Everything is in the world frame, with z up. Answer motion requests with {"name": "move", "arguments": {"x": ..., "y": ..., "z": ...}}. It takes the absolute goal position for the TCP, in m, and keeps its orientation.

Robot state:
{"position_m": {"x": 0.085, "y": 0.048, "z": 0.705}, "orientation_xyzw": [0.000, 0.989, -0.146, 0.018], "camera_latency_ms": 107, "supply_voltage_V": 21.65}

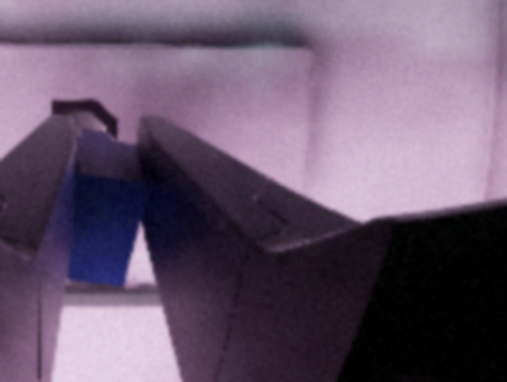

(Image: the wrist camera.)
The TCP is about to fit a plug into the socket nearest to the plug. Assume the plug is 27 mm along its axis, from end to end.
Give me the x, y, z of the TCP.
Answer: {"x": 0.085, "y": 0.048, "z": 0.705}
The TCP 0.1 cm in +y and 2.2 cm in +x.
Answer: {"name": "move", "arguments": {"x": 0.107, "y": 0.049, "z": 0.705}}
